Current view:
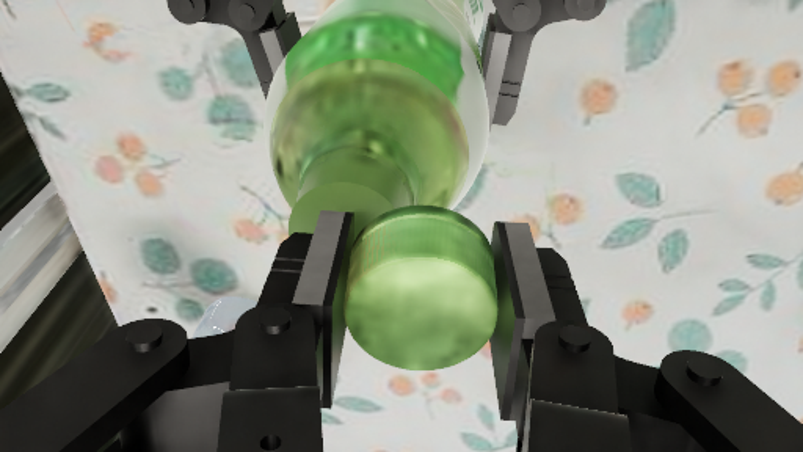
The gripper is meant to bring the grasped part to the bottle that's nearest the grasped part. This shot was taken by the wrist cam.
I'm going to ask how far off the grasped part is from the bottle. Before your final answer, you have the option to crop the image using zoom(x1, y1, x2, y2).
zoom(190, 2, 640, 452)
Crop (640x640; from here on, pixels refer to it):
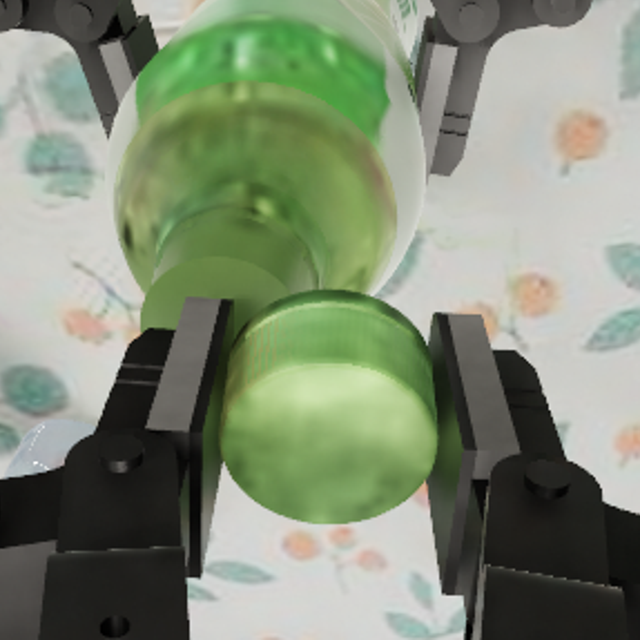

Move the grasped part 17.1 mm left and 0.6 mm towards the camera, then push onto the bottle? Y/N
No. Swing the grasped part's back end 4 degrees left and 3 degrees towards the camera, pivoting on its leading end. Then make that move, and guide it straight on.

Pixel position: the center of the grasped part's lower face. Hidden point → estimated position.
(329, 374)

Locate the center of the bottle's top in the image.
(222, 331)

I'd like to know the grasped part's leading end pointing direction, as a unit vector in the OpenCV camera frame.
[0.03, -0.56, 0.83]

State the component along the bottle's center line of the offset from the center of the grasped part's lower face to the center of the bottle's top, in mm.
4.6

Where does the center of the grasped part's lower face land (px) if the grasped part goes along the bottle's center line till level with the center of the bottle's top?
(331, 357)
